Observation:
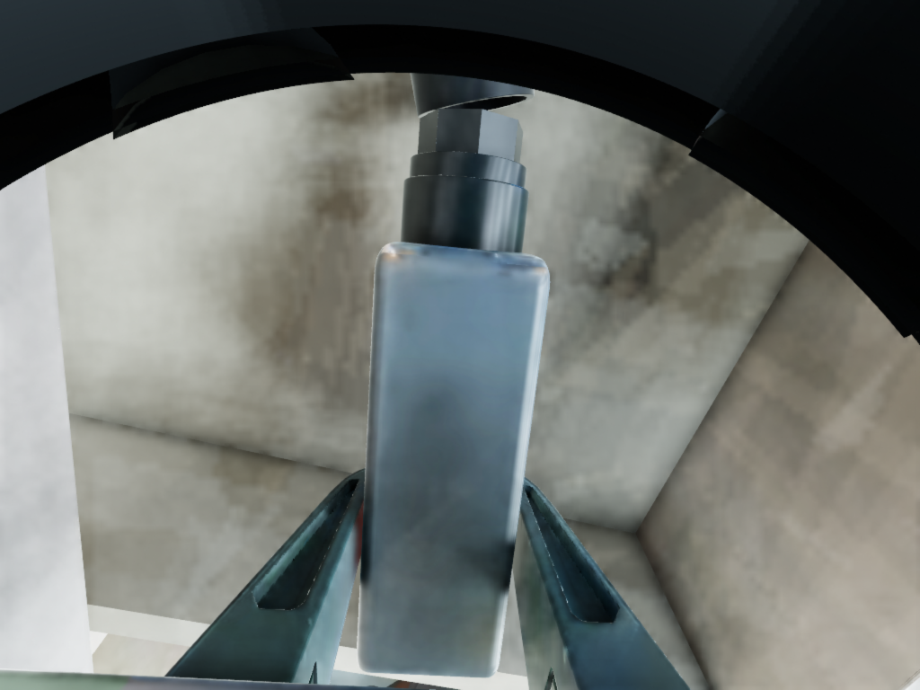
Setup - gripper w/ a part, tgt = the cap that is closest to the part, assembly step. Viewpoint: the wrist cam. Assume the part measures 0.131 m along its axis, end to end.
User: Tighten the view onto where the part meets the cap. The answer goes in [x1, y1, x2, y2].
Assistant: [180, 0, 660, 480]
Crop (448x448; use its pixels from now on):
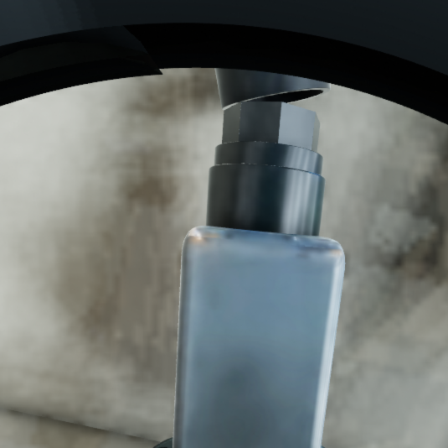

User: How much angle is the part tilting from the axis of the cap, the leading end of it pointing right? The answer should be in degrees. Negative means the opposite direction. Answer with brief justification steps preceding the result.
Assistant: Leading end at (272, 117)
50 mm back along its center line: (256, 307)
If it were straight, that would be at (296, 298)
The difference has a component of 39.0 px left
At about 3.38 px/mm, that's 39.0 / 3.38 = 11.5 mm
Its tail end leans asin(11.5 / 50) = 13° that way, so its leading end points right
Final answer: 13

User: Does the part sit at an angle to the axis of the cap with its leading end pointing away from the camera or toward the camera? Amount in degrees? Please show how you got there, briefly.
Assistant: If it were straight, the part would be seen about 86° from end-on
It's seen about 75° from end-on
Its tail end leans 86 - 75 = 11° toward the camera, so its leading end points away from the camera
Final answer: 11° away
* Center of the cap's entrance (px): (275, 100)
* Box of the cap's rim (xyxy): [229, 89, 324, 109]
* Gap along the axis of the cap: 4.7 mm
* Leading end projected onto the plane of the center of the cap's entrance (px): (270, 96)
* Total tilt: 18°
